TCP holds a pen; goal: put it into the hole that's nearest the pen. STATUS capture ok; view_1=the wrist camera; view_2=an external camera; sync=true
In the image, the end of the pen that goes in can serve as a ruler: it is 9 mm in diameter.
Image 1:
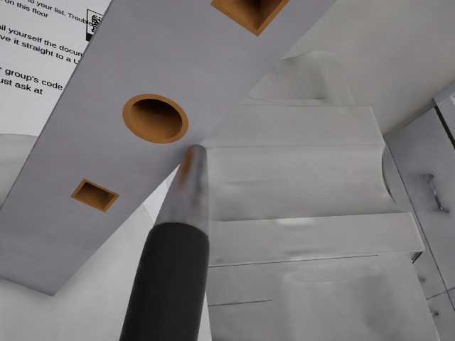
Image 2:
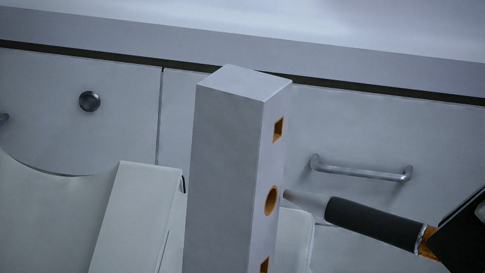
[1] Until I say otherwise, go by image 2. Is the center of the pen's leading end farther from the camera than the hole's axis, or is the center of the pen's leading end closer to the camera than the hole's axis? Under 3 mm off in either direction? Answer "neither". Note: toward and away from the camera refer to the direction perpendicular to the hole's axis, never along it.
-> farther

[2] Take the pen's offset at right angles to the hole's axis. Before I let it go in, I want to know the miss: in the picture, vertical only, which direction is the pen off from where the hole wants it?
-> Up

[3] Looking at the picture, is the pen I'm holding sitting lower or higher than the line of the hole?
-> higher

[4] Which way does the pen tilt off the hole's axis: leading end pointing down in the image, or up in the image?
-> up

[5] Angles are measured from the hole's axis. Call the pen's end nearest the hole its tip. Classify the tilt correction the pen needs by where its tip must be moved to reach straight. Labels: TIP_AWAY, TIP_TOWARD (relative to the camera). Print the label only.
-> TIP_AWAY

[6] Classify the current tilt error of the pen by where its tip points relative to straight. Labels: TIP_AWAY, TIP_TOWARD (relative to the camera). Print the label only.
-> TIP_TOWARD
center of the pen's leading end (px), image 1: (197, 150)
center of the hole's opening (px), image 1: (155, 120)
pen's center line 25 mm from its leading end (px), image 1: (171, 276)
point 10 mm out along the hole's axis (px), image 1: (142, 161)
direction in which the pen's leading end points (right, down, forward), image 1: [0.12, -0.79, 0.60]
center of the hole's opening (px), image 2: (270, 200)
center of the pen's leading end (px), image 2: (284, 193)
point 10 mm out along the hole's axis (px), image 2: (295, 207)
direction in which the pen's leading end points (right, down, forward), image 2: [-0.90, -0.30, 0.31]
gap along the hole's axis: 1 mm
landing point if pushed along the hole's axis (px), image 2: (281, 192)
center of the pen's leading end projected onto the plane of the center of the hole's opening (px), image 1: (198, 144)

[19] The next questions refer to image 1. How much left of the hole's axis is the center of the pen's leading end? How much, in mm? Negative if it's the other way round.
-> -9

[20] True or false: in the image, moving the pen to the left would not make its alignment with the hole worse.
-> True

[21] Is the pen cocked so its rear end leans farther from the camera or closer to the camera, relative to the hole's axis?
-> farther

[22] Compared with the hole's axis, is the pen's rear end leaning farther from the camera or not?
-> yes
